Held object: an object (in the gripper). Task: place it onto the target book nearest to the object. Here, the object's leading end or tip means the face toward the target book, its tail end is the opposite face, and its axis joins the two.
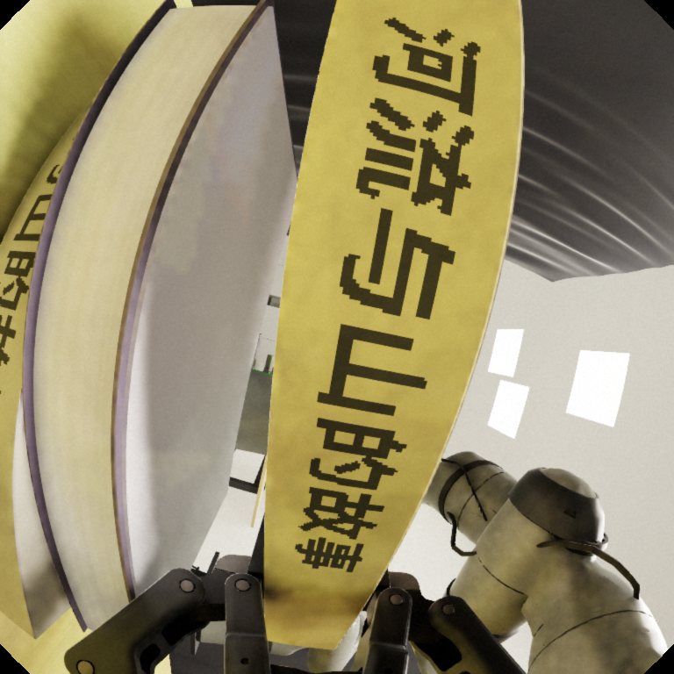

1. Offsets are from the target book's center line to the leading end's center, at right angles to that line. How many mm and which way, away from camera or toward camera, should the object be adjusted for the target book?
5 mm toward the camera.
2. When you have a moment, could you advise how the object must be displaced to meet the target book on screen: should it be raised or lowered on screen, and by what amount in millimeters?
Lowered, 19 mm
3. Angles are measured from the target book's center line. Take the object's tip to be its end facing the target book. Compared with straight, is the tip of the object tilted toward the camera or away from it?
The tip is tilted 6° away from the camera.
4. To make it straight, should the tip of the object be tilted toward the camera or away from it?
The tip should be tilted 6° toward the camera.
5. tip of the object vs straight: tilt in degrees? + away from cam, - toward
+6°
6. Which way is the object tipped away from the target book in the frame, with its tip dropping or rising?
dropping
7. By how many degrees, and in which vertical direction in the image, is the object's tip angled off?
4° down
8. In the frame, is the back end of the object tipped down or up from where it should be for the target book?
up
